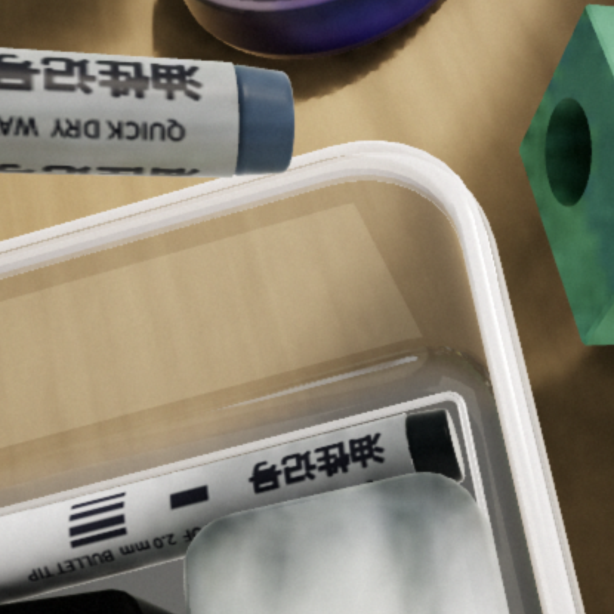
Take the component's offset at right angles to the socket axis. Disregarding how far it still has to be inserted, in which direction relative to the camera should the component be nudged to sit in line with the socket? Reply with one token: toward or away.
toward
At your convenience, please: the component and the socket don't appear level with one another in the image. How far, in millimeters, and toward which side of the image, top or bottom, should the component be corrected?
Toward the bottom, 2 mm
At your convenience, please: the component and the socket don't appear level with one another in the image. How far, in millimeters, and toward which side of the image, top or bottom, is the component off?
Toward the top, 2 mm
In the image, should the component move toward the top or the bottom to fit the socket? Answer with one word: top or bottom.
bottom
